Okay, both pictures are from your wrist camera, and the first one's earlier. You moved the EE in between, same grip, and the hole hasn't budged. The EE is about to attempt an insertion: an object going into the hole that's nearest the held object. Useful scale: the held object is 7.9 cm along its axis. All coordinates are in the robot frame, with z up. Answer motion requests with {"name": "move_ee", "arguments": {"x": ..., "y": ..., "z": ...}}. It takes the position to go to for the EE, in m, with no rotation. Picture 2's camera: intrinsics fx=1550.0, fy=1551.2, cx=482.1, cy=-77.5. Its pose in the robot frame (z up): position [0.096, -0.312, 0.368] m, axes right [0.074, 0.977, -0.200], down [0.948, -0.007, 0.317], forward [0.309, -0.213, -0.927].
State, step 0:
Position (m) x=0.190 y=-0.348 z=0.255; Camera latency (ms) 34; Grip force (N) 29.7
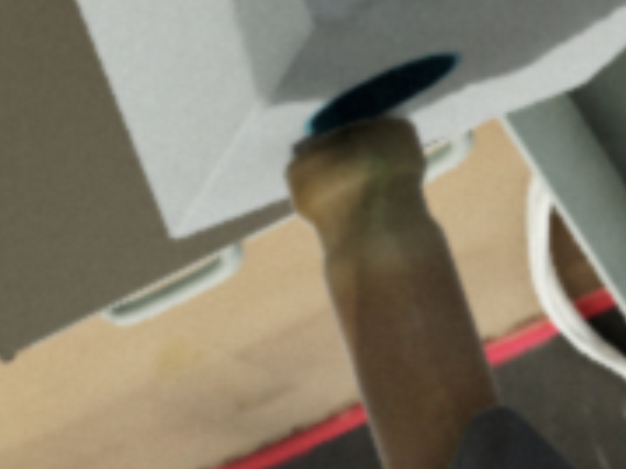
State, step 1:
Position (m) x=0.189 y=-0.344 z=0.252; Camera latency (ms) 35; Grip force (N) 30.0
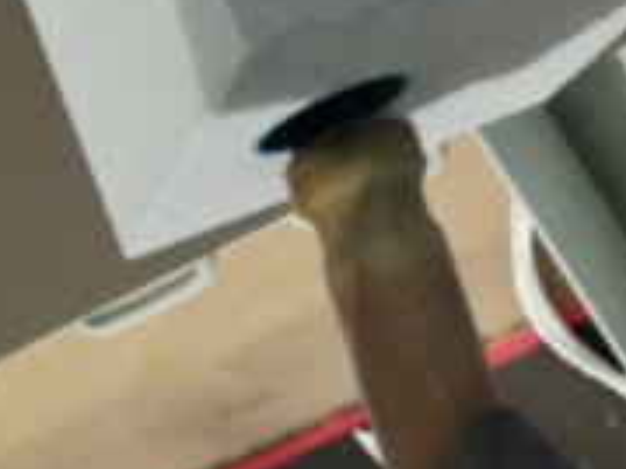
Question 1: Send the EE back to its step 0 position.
{"name": "move_ee", "arguments": {"x": 0.190, "y": -0.348, "z": 0.255}}
